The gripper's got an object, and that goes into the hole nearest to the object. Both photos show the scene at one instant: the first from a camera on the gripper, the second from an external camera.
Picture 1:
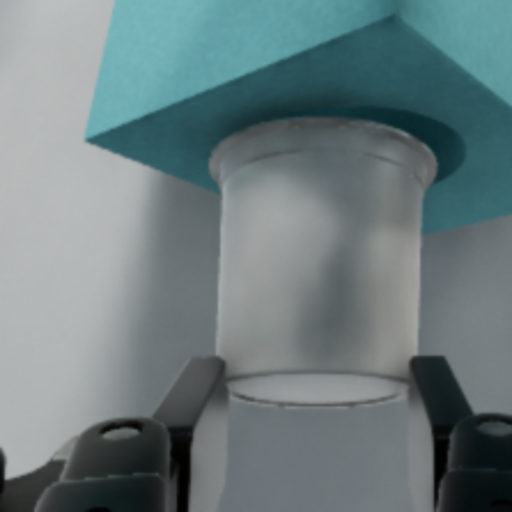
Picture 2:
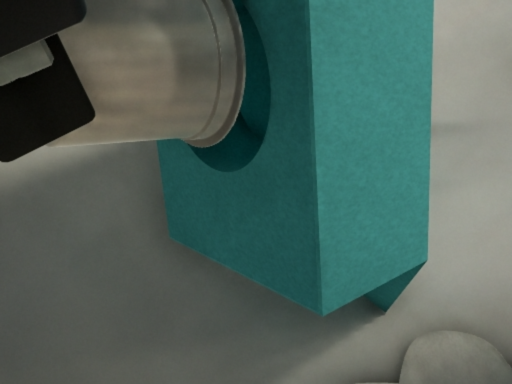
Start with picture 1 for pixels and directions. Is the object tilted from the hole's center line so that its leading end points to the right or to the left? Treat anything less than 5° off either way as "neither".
neither
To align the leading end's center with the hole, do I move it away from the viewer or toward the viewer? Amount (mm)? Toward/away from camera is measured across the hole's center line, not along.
3.8 mm away
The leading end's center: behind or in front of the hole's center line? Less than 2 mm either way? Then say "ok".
in front
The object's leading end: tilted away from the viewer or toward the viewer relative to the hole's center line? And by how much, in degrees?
2° away
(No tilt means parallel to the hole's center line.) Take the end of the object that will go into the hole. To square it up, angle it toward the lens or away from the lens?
Toward the lens
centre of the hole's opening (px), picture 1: (350, 158)
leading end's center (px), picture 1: (323, 169)
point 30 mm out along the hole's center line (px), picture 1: (350, 296)
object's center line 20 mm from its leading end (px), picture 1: (320, 260)
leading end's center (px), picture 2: (192, 59)
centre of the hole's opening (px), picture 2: (210, 81)
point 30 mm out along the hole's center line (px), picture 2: (113, 95)
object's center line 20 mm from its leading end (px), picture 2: (127, 63)
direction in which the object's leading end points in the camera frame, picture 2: [0.78, -0.21, 0.59]
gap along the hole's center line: 4.1 mm
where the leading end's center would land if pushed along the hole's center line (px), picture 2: (204, 58)
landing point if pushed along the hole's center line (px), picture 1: (324, 152)
